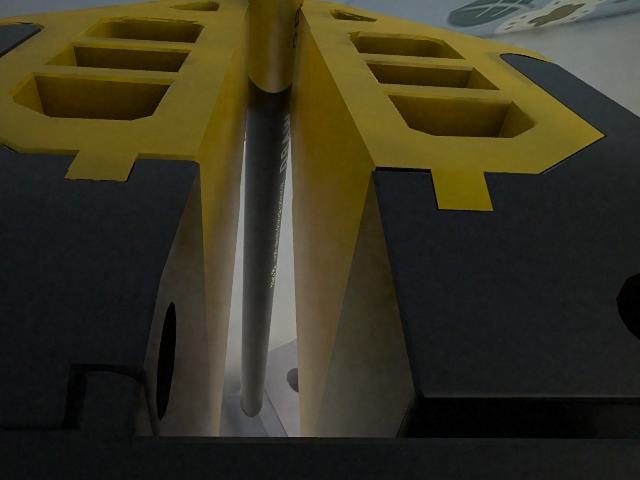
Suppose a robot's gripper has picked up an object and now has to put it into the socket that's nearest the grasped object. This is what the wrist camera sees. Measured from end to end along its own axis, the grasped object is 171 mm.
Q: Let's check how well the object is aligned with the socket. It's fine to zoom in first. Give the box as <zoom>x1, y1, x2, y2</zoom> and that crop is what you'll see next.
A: <zoom>140, 280, 340, 480</zoom>
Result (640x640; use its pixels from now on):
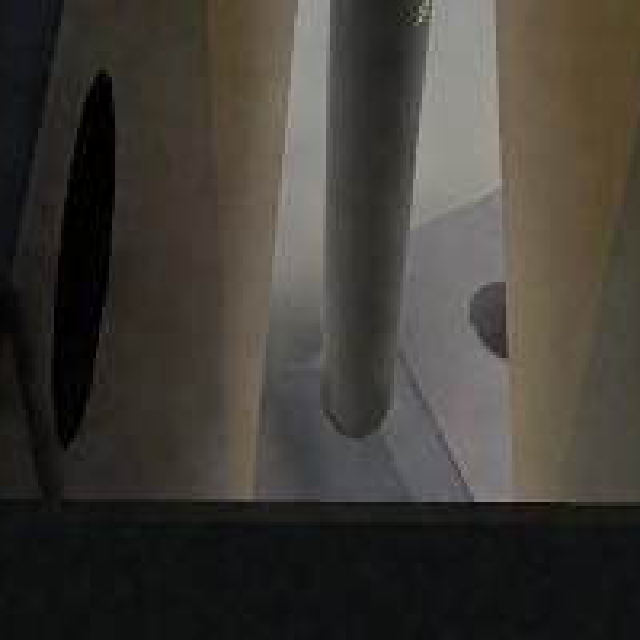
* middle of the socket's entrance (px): (512, 317)
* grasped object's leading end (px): (356, 402)
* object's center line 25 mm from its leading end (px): (362, 315)
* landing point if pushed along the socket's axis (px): (355, 427)
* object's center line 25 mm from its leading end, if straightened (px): (360, 315)
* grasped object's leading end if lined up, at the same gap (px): (517, 289)
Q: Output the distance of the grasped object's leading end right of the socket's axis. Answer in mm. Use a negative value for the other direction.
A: -15.1
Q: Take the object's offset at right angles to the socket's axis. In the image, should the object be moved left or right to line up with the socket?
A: Right
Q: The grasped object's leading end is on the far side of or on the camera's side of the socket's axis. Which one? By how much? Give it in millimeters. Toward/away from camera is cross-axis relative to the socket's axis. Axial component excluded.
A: 14.1 mm to the camera's side
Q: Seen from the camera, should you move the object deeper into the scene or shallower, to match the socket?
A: Deeper
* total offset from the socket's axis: 20.7 mm
